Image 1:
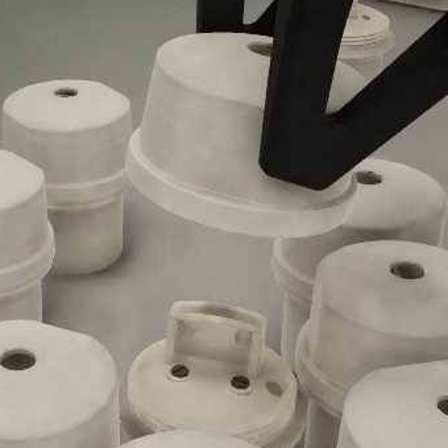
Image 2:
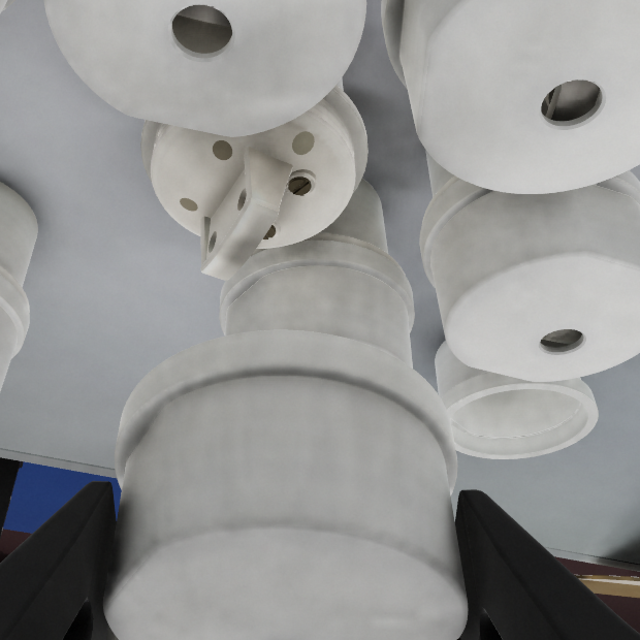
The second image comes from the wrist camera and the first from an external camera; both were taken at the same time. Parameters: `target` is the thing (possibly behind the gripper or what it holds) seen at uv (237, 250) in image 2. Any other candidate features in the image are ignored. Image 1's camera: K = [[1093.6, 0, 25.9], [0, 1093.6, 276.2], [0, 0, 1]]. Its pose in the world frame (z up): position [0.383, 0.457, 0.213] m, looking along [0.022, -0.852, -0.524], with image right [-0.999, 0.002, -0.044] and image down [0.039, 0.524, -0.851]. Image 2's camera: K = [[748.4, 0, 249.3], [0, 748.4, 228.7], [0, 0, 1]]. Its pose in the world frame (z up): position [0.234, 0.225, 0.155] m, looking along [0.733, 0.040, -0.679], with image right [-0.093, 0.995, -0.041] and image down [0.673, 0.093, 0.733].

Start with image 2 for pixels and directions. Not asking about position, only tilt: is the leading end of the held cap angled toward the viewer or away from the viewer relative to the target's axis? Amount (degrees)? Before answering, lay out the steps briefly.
If it were straight, the held cap would be seen about 63° from end-on
It's seen about 54° from end-on
Its tail end leans 63 - 54 = 9° toward the viewer, so its leading end points away from the viewer
Final answer: 9° away
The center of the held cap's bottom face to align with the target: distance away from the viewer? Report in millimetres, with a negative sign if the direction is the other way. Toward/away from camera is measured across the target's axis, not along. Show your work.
Image 2: leading end at [284, 444], target at [237, 250]
Image 1: leading end at [236, 183], target at [216, 308]
Let g be the gap along the axis, d the offset away from image 2's camera, and s the offset to the right in image 2
s ≈ 9.4 mm
In image 2 it looks 29.2 mm out along the axis: 0.75 g + 0.66 d - 0.03 s = 29.2
In image 1 it looks 2.8 mm across the axis (right is positive): -0.97 d + 0.25 s = 2.8
Solving: g = 39.7 mm, d = -0.5 mm
Final answer: 0.5
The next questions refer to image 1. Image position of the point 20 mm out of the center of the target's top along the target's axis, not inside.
[220, 239]
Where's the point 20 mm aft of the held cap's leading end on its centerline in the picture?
[256, 99]
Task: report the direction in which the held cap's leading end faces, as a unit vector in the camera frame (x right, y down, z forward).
[-0.12, 0.85, 0.50]
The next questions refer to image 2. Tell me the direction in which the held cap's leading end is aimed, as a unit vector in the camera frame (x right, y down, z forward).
[0.04, -0.61, 0.79]
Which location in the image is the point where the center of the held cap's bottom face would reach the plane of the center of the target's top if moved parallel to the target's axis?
[286, 251]
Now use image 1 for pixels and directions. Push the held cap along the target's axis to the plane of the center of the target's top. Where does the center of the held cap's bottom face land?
[227, 329]
